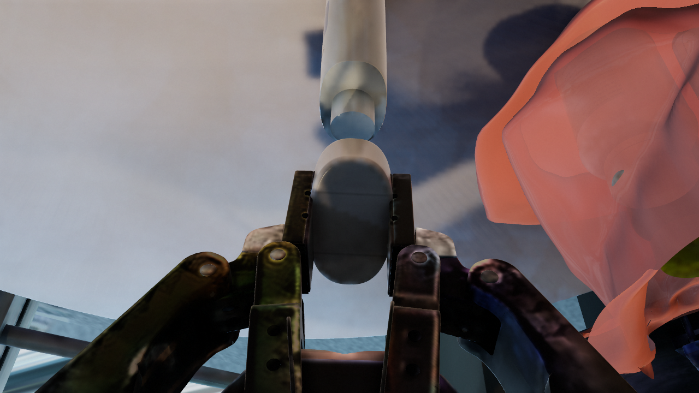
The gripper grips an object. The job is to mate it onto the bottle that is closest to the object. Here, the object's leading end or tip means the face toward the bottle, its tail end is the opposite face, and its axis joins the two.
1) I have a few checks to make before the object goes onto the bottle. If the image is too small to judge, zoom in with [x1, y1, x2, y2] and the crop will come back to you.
[210, 60, 440, 290]
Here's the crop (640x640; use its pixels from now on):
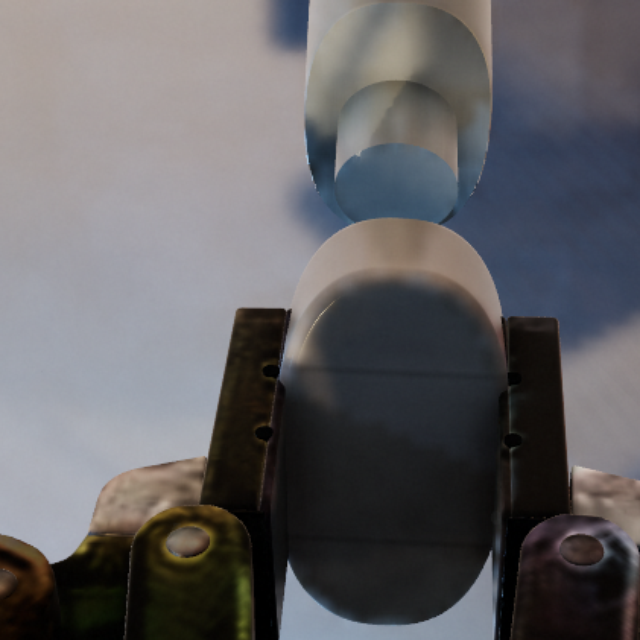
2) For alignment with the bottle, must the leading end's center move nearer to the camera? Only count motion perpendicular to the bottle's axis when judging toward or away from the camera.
No
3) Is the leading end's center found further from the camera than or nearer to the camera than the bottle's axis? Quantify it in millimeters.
Nearer, 3.5 mm
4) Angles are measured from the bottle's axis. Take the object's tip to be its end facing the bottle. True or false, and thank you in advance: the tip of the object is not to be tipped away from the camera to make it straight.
True
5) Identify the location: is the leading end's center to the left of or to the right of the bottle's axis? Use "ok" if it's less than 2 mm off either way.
ok
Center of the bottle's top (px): (396, 190)
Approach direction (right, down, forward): [0.03, -0.76, 0.65]
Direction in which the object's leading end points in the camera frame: [0.02, -0.38, 0.93]
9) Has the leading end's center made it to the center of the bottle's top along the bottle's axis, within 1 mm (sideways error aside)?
No
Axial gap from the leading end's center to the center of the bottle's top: 40.9 mm
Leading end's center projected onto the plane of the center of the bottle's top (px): (399, 172)
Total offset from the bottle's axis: 3.5 mm
